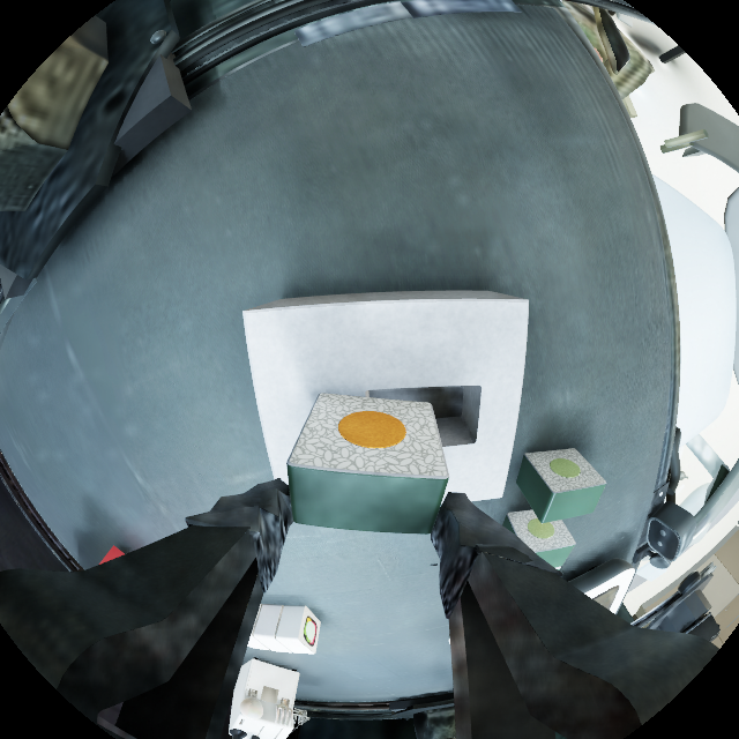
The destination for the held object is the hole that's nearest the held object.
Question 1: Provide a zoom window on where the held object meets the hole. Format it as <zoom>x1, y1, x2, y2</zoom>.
<zoom>200, 220, 580, 600</zoom>
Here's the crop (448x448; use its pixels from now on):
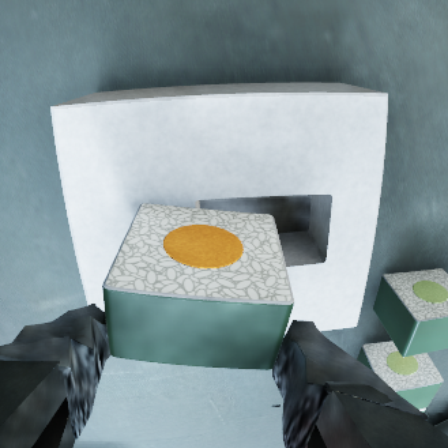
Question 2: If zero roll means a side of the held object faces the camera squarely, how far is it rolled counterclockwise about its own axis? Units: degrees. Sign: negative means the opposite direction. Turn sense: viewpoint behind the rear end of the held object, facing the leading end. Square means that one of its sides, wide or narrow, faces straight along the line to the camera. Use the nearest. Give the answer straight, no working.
-0.8
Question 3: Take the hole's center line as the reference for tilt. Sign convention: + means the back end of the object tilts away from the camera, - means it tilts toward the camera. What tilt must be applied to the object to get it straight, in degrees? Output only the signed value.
-3.6
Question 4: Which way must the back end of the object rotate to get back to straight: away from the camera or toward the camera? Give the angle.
Toward the camera, 3.6°
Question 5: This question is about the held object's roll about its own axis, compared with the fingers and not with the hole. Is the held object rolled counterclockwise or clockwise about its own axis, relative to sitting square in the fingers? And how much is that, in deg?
counterclockwise, 2.1°
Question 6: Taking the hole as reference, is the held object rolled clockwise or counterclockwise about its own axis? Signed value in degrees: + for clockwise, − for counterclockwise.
+7.4
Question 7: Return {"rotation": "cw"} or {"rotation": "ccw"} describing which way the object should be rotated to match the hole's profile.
{"rotation": "ccw"}
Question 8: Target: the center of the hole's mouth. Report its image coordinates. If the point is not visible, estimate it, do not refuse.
[264, 234]
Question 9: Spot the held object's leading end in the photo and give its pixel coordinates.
[204, 240]
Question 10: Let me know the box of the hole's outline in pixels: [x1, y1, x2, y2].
[194, 193, 332, 271]
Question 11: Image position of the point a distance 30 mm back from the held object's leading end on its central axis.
[198, 311]
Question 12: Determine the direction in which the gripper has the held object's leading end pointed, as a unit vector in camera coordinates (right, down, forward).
[0.05, -0.37, 0.93]
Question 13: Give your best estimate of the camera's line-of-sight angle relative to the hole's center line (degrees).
28.5°
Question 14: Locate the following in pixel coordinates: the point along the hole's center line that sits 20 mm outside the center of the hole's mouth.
[275, 271]
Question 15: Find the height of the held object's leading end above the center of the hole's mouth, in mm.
1 mm
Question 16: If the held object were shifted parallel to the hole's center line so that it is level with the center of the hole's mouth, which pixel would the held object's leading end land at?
[204, 238]
